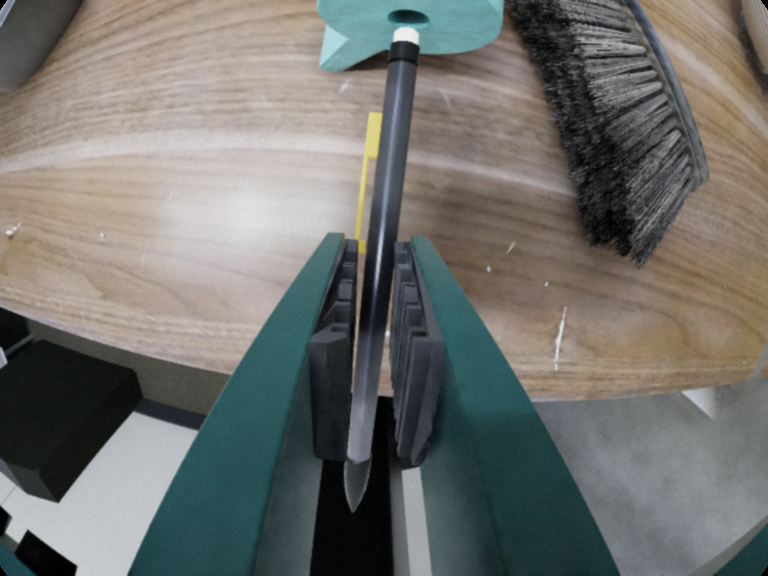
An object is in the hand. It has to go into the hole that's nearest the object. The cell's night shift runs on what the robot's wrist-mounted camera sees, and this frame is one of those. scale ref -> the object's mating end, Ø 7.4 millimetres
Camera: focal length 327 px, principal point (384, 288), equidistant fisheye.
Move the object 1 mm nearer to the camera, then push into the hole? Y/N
No. Tilt the object's rear end 3 degrees further from the camera, pivoting on its leading end. Then make that move, and push it straight in.
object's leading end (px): (407, 31)
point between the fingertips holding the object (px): (374, 282)
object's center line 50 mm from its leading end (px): (384, 221)
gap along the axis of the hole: 3 mm
